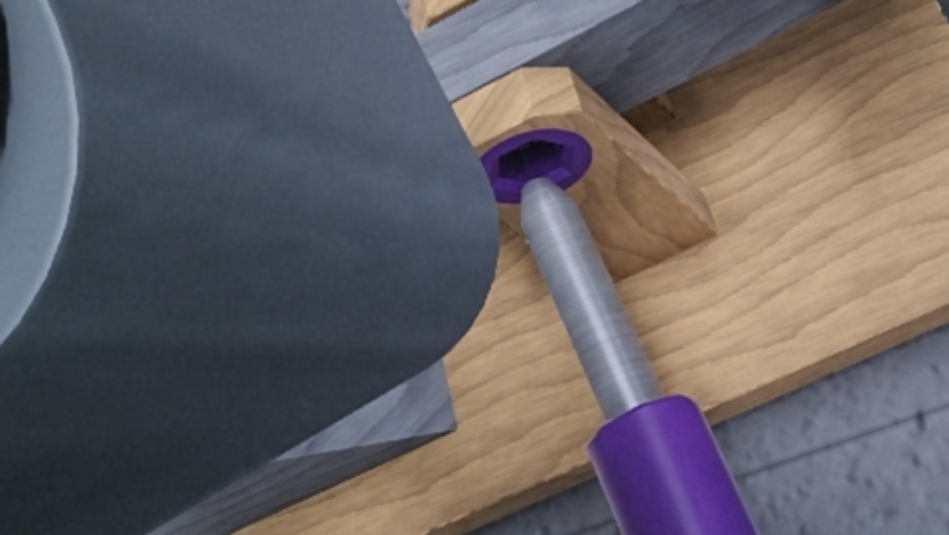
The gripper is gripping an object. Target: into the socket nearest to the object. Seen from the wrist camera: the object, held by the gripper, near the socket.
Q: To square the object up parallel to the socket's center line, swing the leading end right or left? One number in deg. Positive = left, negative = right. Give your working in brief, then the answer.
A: Leading end at (535,184)
30 mm back along its center line: (621,378)
If it were straight, that would be at (591,379)
The difference has a component of 29.4 px right
At about 8.03 px/mm, that's 29.4 / 8.03 = 3.7 mm
Its rear end leans asin(3.7 / 30) = 7° that way, so its leading end points left
Answer: -7

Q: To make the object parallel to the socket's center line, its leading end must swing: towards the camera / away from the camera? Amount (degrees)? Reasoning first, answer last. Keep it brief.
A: If it were straight, the object would be seen about 57° from end-on
It's seen about 63° from end-on
Its rear end leans 63 - 57 = 6° away from the camera, so its leading end points towards the camera
Answer: 6° away
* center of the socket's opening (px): (532,166)
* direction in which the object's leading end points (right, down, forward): [-0.38, -0.81, 0.46]
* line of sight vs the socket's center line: 56°
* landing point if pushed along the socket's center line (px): (530,167)
